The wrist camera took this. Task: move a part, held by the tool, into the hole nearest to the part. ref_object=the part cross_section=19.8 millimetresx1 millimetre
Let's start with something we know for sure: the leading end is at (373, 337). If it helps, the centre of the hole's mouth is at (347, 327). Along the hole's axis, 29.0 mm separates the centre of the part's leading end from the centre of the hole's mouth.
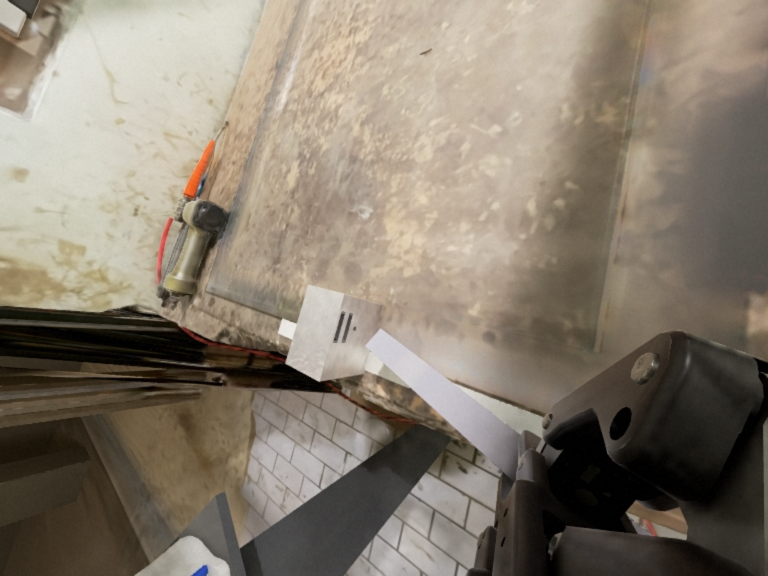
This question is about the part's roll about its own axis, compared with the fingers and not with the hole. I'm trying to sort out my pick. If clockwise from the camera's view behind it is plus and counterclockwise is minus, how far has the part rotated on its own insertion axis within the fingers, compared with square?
24°
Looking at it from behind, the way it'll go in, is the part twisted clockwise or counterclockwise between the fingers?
clockwise
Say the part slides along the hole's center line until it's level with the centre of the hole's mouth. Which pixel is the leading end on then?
(347, 328)
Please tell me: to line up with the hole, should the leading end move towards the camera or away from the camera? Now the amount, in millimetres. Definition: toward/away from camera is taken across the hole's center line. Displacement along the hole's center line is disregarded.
0 mm
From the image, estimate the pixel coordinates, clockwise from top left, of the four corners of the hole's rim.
(349, 315), (352, 315), (345, 340), (342, 340)
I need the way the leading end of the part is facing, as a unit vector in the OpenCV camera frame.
[-0.61, -0.34, 0.72]
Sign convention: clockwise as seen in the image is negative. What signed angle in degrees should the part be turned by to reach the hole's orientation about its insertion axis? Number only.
25
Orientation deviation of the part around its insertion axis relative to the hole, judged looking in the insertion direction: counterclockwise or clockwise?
clockwise
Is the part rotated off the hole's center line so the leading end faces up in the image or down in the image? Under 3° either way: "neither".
Up
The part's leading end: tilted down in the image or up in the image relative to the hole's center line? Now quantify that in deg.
15° up
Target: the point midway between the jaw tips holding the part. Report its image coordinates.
(534, 470)
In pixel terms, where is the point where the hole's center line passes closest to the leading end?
(373, 336)
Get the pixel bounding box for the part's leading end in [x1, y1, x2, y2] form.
[364, 328, 380, 346]
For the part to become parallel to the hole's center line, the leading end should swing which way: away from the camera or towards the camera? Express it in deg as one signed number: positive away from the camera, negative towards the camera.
-13
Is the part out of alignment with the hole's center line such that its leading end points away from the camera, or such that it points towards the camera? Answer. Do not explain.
Away
